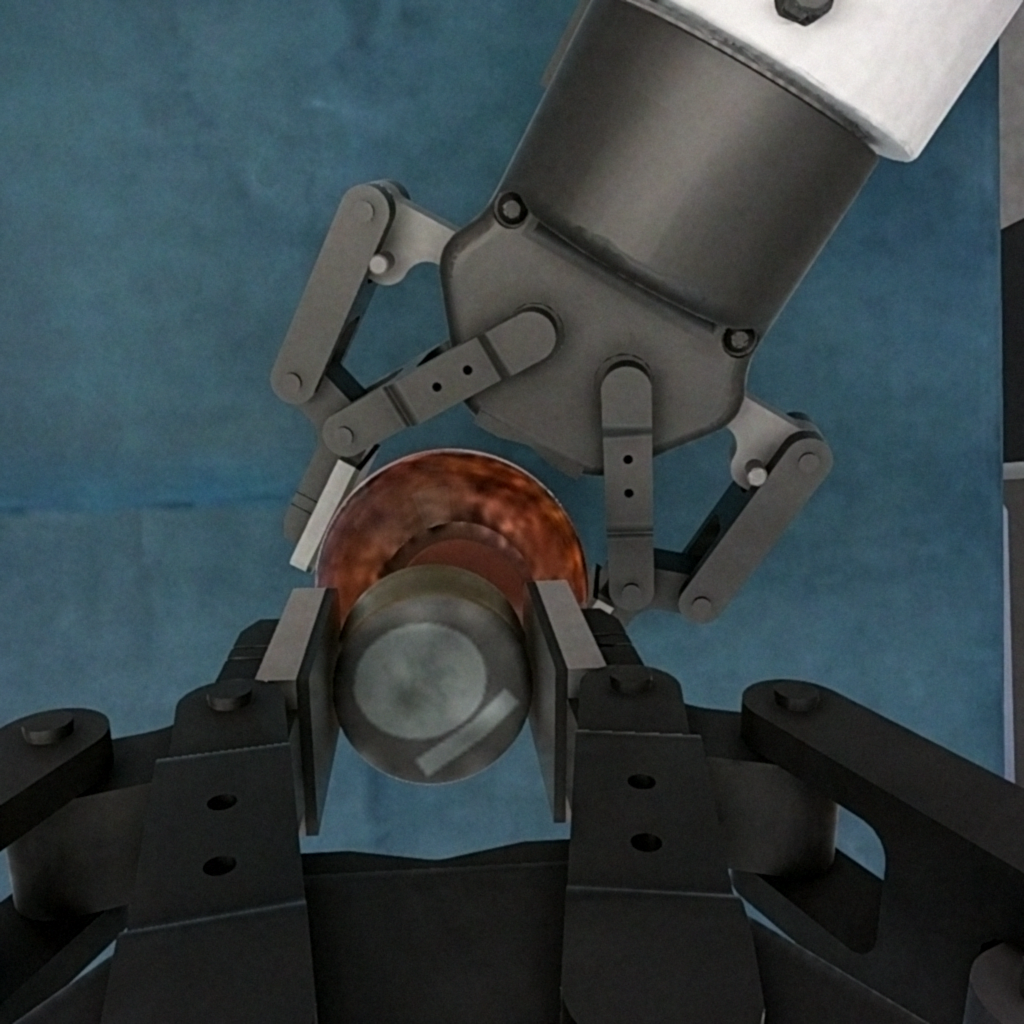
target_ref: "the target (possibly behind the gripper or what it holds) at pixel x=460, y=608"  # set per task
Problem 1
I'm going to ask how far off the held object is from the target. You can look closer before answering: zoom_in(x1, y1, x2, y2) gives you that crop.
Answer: zoom_in(220, 460, 570, 810)
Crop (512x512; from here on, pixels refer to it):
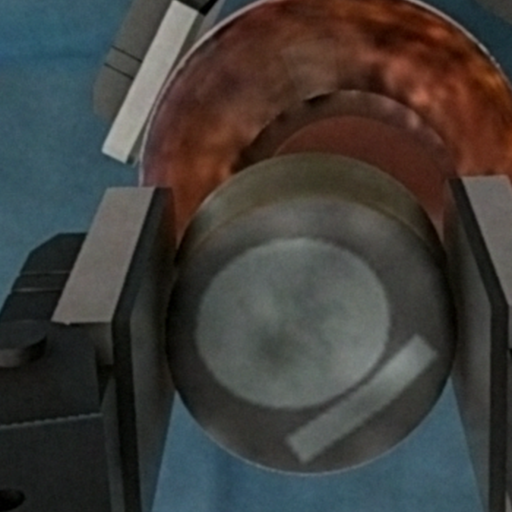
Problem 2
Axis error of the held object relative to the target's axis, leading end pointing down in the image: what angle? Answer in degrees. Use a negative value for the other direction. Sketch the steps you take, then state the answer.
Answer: Leading end at [311, 287]
10 mm back along its center line: [312, 314]
If it were straight, that would be at [312, 301]
The difference has a component of 13.6 px down in the image
At about 9.57 px/mm, that's 13.6 / 9.57 = 1.4 mm
Its tail end leans asin(1.4 / 10) = 8° that way, so its leading end points up in the image
Final answer: -8
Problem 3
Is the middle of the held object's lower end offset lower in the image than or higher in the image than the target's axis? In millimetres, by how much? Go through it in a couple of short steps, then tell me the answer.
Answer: Leading end at [311, 287], target at [351, 216]
Gap along the axis ≈ 22.7 mm
Pushed straight on, it lands at [309, 261]
Its miss has a component of 44.2 px down in the image
Scale that way ≈ 7.83 px/mm
Offset = 44.2 / 7.83 = 5.6 mm
Final answer: 5.6 mm lower
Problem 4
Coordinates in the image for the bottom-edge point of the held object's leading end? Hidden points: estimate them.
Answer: [310, 419]
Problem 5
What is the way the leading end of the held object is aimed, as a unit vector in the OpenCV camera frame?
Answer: [-0.09, -0.14, 0.99]
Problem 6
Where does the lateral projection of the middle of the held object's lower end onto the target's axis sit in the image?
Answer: [359, 236]
